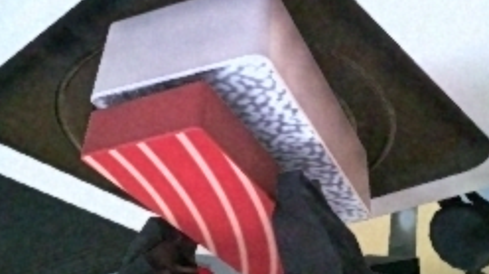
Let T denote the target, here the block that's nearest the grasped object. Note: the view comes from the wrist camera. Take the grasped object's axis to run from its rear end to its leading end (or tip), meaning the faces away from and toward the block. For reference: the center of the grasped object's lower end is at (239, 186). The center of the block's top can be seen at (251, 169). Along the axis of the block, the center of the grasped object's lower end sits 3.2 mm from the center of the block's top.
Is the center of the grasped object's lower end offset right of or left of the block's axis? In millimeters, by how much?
Left, 2.4 mm

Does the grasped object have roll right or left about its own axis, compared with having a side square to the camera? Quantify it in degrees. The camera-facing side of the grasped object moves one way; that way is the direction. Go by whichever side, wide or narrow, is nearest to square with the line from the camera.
Left, 28°

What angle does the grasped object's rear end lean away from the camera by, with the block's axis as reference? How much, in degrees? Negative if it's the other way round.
-1

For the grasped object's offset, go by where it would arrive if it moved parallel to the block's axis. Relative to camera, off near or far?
Far

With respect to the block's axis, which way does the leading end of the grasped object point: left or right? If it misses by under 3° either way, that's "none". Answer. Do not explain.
none

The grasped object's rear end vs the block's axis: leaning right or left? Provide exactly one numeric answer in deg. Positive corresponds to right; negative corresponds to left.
+1

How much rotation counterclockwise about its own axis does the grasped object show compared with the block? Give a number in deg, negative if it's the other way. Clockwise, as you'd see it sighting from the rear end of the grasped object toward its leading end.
+1
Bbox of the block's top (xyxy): [82, 50, 375, 237]
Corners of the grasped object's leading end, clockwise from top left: (88, 110), (205, 76), (345, 239), (260, 251)
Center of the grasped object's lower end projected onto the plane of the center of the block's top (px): (240, 173)
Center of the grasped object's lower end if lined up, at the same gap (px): (250, 181)
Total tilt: 1°
